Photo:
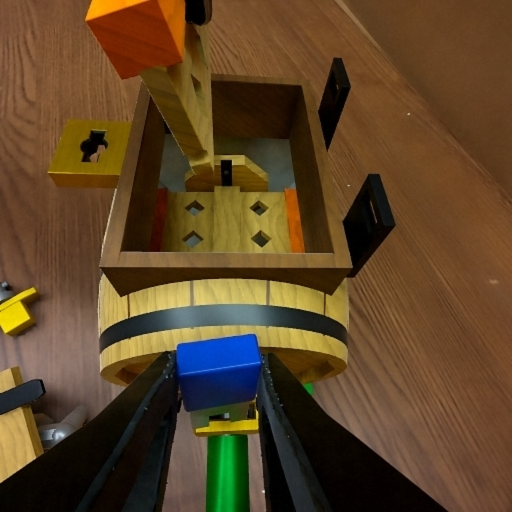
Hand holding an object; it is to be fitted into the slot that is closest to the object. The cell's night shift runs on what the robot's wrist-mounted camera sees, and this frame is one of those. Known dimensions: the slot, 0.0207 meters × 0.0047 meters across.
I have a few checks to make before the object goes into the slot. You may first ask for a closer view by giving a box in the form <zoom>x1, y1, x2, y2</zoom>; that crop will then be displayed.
<zoom>110, 292, 330, 512</zoom>
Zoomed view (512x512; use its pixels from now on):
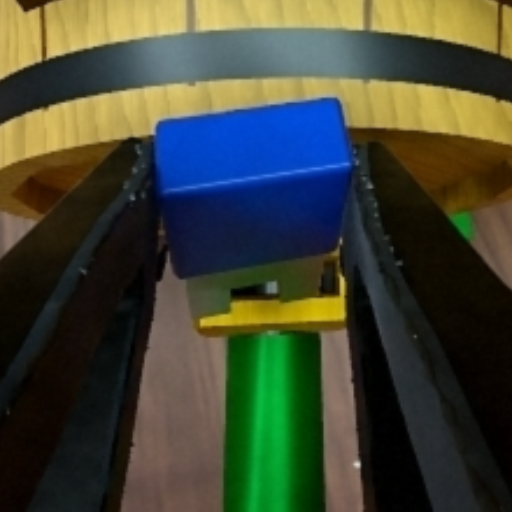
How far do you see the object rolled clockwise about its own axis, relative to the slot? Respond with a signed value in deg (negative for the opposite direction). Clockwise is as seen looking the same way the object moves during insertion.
-7
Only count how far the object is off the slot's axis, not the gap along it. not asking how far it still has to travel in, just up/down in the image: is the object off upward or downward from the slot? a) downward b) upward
a
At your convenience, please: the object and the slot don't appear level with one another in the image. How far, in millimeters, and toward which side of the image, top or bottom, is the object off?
Toward the bottom, 4.1 mm
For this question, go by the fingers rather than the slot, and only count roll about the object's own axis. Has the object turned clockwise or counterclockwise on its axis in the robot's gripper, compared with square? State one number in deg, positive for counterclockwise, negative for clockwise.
+10
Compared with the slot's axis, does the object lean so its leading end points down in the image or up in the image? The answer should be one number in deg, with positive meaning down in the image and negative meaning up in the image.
+16
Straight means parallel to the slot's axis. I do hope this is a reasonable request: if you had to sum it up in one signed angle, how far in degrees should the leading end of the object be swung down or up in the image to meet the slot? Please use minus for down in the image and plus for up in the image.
+16°
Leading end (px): (254, 301)
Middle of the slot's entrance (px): (275, 278)
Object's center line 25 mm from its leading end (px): (254, 236)
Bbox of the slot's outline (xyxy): [213, 259, 336, 299]
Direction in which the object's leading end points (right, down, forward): [-0.08, 0.72, 0.69]
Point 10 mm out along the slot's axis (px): (276, 273)
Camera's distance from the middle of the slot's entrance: 14.6 cm
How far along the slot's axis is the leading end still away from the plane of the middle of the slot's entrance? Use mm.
Can't tell exactly when looking along the axis: probably 0 to 14 mm. A look from the side would settle it.
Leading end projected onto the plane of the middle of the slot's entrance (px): (255, 305)
